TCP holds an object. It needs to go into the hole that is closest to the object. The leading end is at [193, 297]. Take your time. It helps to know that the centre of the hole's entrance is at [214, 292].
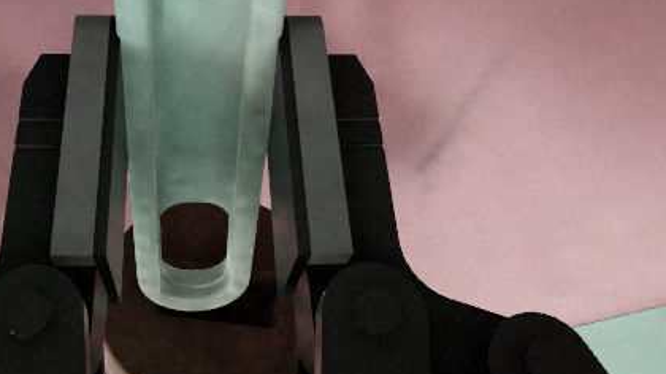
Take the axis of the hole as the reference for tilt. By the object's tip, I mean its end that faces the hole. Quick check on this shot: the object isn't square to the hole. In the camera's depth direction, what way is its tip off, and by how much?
Toward the camera, 11°

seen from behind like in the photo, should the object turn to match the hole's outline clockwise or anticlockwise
clockwise

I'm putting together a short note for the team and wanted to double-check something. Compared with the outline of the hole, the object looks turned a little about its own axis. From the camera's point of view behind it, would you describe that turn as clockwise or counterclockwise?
Counterclockwise

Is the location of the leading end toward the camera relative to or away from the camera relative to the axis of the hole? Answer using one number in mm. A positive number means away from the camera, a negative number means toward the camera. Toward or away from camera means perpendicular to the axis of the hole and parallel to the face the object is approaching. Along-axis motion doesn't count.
-2.1
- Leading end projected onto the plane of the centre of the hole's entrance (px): [192, 301]
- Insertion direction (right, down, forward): [-0.03, 0.64, 0.76]
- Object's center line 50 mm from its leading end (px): [197, 102]
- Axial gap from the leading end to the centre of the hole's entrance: 1.8 mm
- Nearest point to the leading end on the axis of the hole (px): [214, 288]
